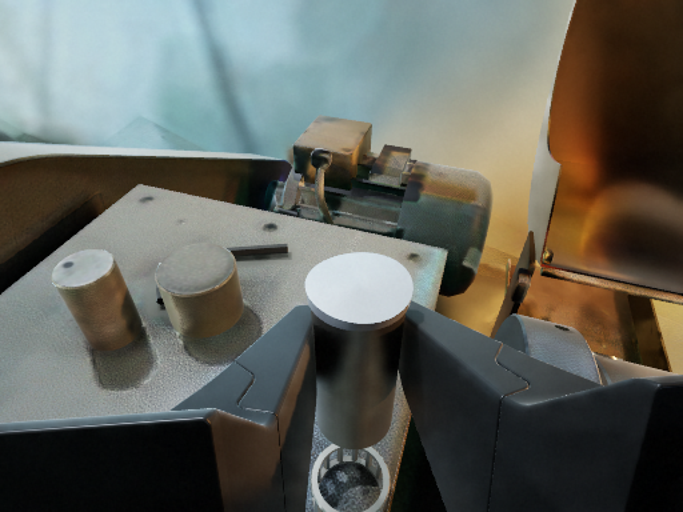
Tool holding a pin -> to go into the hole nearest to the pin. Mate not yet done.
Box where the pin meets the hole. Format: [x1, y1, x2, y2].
[250, 192, 570, 512]
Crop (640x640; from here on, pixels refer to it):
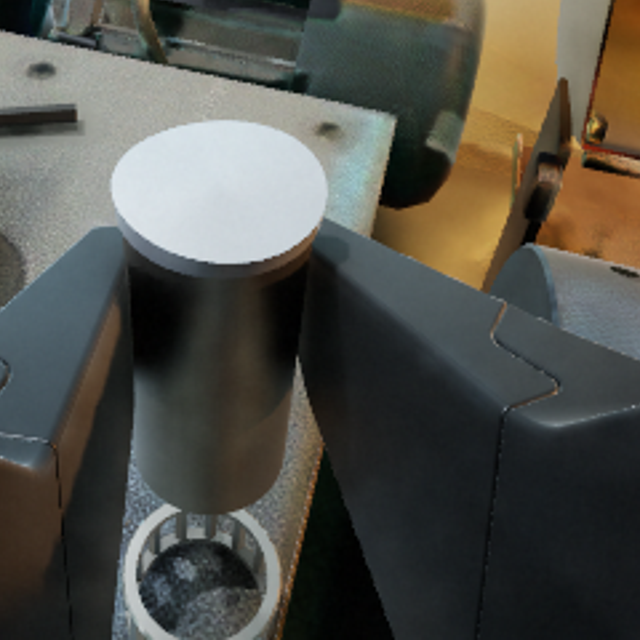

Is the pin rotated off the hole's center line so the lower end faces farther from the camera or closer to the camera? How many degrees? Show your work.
Lower end at [208, 446]
30 mm back along its center line: [214, 289]
If it were straight, that would be at [218, 304]
The difference has a component of 15.7 px farther from the camera
At about 7.29 px/mm, that's 15.7 / 7.29 = 2.2 mm
Its back end leans asin(2.2 / 30) = 4° that way, so its lower end points closer to the camera
So: 4° closer

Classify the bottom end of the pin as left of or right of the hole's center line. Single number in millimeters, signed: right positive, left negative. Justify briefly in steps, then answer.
Lower end at [208, 446], hole at [201, 571]
Gap along the axis ≈ 33.8 mm
Pushed straight in, it lands at [201, 557]
Its miss has a component of 1.0 px left
Scale that way ≈ 6.44 px/mm
Offset = 1.0 / 6.44 = 0.2 mm
So: -0.2

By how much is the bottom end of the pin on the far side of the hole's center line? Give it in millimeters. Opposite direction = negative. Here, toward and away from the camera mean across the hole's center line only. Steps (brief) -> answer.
Lower end at [208, 446], hole at [201, 571]
Gap along the axis ≈ 33.8 mm
Pushed straight in, it lands at [201, 557]
Its miss has a component of 14.3 px farther from the camera
Scale that way ≈ 6.6 px/mm
Offset = 14.3 / 6.6 = 2.2 mm
So: +2.2

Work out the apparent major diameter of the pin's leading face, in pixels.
151

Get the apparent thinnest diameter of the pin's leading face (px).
134

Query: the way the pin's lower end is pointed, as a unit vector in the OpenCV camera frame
[0.00, 0.80, 0.61]

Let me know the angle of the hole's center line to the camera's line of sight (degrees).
22

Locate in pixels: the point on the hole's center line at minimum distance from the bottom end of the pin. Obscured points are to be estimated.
[209, 461]
